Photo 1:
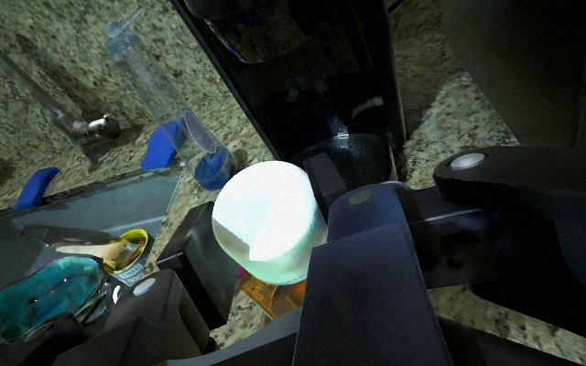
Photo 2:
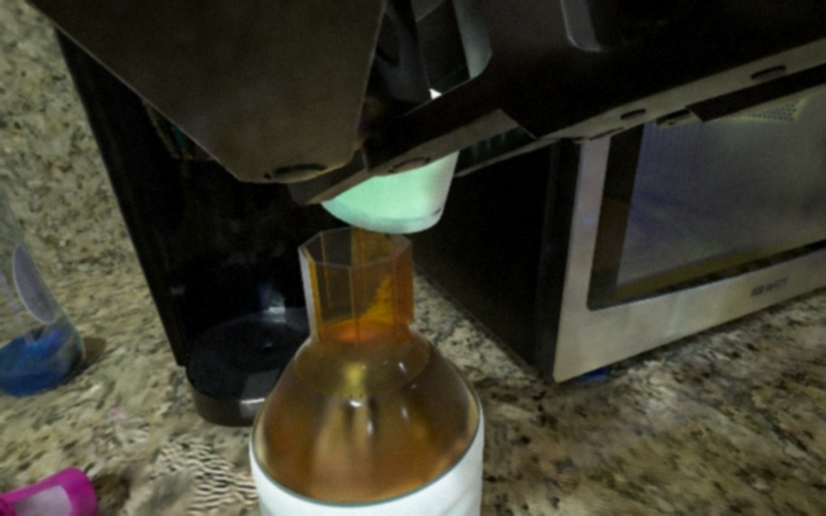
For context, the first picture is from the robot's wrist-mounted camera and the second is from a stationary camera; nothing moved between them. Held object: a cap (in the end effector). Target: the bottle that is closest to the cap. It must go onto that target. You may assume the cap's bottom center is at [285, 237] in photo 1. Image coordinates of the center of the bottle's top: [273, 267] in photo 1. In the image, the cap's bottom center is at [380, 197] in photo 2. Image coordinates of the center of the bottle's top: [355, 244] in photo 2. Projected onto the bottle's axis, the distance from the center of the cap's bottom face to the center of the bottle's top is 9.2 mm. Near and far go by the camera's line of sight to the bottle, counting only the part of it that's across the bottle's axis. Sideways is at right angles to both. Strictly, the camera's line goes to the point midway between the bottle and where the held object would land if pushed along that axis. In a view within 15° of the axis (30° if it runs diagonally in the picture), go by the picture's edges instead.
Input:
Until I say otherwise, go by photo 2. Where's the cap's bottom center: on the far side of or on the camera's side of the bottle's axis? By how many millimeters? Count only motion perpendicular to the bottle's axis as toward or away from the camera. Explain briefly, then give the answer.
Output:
Photo 2: bottom at [380, 197], bottle at [355, 244]
Photo 1: bottom at [285, 237], bottle at [273, 267]
Let g be the gap along the axis, d the offset away from photo 2's camera, and s the offset to the right in photo 2
s ≈ 6.9 mm
In photo 2 it looks 10.8 mm out along the axis: 0.92 g + 0.38 d - 0.01 s = 10.8
In photo 1 it looks 9.1 mm across the axis (right is positive): 0.79 d + 0.61 s = 9.1
Solving: g = 9.3 mm, d = 6.2 mm
=> far side, 6.2 mm

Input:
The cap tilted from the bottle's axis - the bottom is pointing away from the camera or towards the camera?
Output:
away
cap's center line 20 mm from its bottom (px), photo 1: [268, 212]
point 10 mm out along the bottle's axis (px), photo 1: [260, 251]
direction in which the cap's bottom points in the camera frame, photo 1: [0.22, 0.48, 0.85]
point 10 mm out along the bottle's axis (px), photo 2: [351, 204]
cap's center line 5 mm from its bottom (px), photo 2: [384, 179]
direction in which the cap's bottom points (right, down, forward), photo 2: [-0.22, 0.79, 0.56]
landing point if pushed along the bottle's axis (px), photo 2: [382, 233]
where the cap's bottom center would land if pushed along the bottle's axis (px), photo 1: [296, 252]
